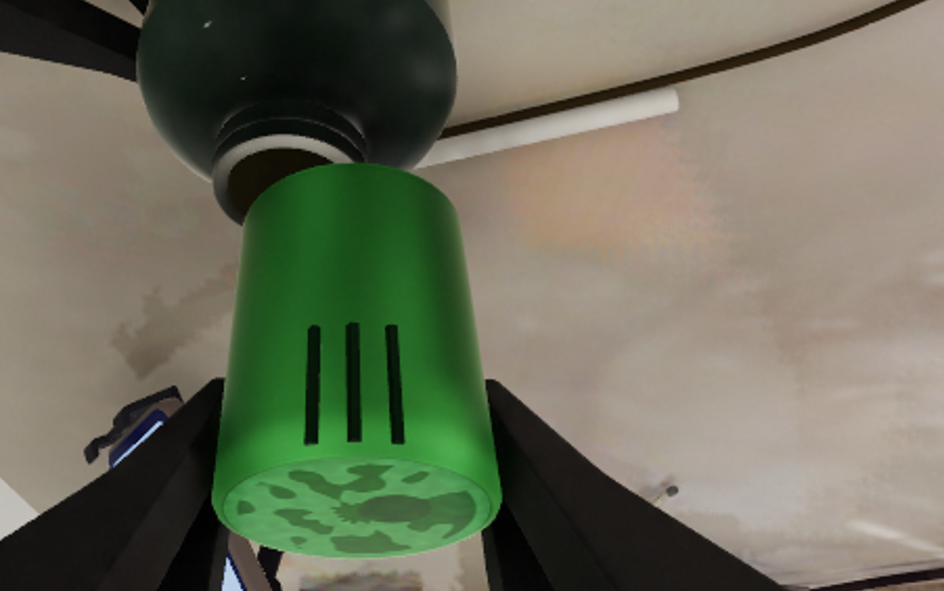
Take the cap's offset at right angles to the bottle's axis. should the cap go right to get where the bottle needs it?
no
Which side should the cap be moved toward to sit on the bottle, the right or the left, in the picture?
left
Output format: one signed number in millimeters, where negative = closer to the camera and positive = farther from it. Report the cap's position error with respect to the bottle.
6.2
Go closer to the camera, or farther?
Closer.
